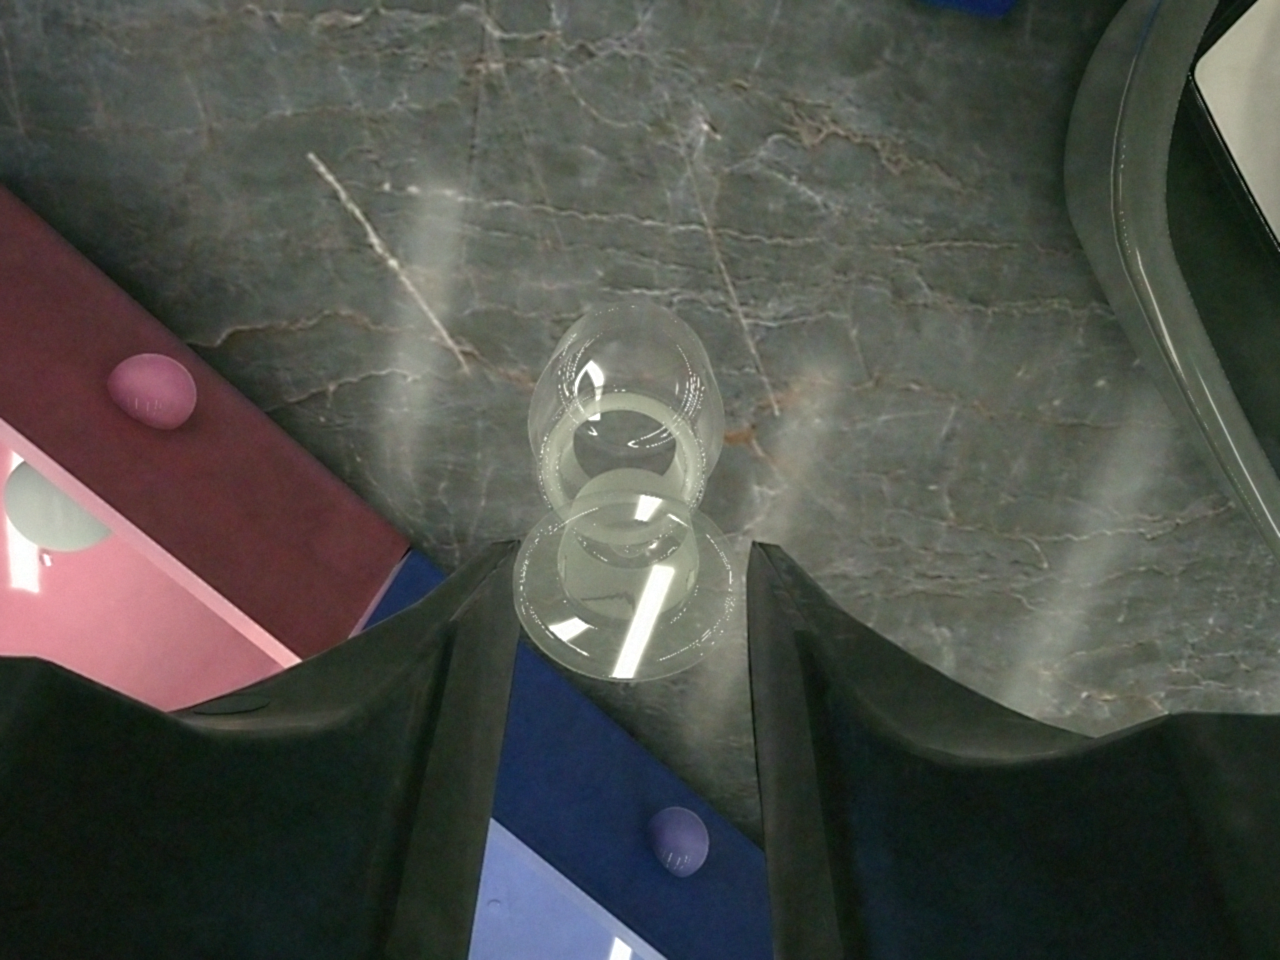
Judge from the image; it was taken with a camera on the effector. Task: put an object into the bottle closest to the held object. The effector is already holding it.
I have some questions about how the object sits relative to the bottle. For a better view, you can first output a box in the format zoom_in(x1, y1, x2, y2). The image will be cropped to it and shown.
zoom_in(480, 320, 760, 600)
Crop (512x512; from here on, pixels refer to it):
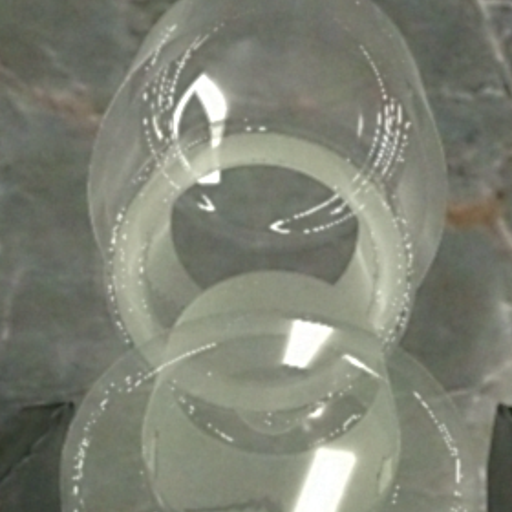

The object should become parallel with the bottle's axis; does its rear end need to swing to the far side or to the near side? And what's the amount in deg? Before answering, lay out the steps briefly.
Leading end at [274, 366]
20 mm back along its center line: [269, 482]
If it were straight, that would be at [269, 448]
The difference has a component of 34.8 px to the far side
At about 9.98 px/mm, that's 34.8 / 9.98 = 3.5 mm
Its rear end leans asin(3.5 / 20) = 10° that way, so its leading end points to the near side
Final answer: 10 deg to the near side

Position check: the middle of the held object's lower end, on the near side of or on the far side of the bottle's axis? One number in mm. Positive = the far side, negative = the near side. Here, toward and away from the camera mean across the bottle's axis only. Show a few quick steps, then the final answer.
Leading end at [274, 366], bottle at [260, 275]
Gap along the axis ≈ 11.2 mm
Pushed straight in, it lands at [276, 328]
Its miss has a component of 50.9 px to the far side
Scale that way ≈ 8.68 px/mm
Offset = 50.9 / 8.68 = 5.9 mm
Final answer: 5.9

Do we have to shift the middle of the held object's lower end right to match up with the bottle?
No

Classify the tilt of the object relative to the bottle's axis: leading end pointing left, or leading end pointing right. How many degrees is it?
1 deg left

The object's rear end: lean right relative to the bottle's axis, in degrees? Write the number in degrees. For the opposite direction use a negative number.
1
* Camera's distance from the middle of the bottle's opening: 17.2 cm
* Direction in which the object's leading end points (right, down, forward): [0.01, -0.49, 0.87]
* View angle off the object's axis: 32 deg
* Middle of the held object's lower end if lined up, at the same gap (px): [256, 311]
